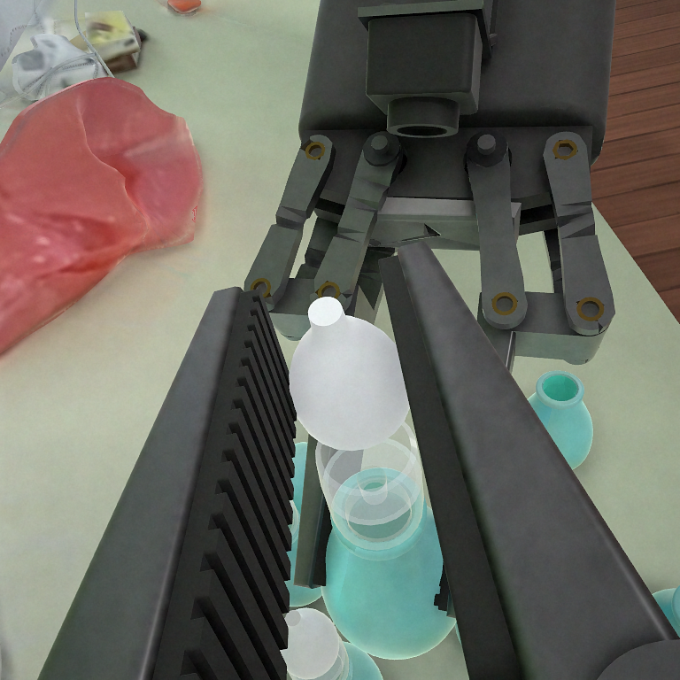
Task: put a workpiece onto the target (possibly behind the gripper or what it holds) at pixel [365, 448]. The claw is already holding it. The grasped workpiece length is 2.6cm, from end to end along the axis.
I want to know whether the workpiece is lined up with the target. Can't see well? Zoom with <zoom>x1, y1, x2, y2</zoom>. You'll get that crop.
<zoom>200, 190, 550, 540</zoom>
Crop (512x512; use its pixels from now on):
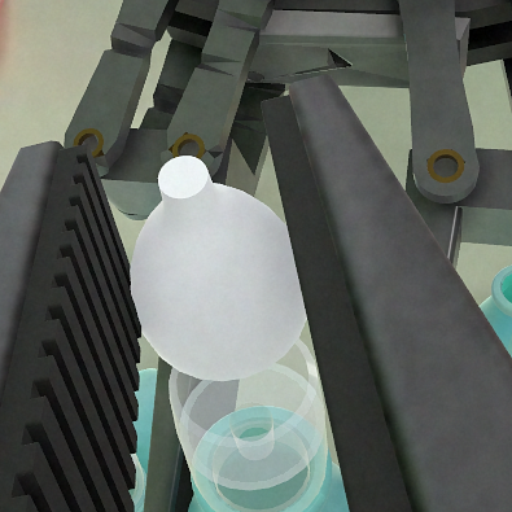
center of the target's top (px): [242, 378]
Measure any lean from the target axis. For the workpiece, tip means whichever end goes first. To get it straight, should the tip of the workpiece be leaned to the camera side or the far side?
Lean it 12° to the camera side.
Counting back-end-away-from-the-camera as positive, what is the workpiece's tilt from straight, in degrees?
-12 degrees
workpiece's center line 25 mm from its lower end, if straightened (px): [188, 139]
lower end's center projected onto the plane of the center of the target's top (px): [242, 381]
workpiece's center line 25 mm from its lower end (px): [185, 182]
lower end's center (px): [224, 300]
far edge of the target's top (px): [228, 319]
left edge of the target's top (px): [168, 394]
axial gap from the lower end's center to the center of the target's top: 16.9 mm
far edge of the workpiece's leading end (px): [207, 228]
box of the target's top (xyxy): [168, 317, 317, 446]
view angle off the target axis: 33 degrees
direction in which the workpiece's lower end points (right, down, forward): [0.16, 0.50, 0.85]
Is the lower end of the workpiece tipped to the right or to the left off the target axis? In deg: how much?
right, 2 degrees
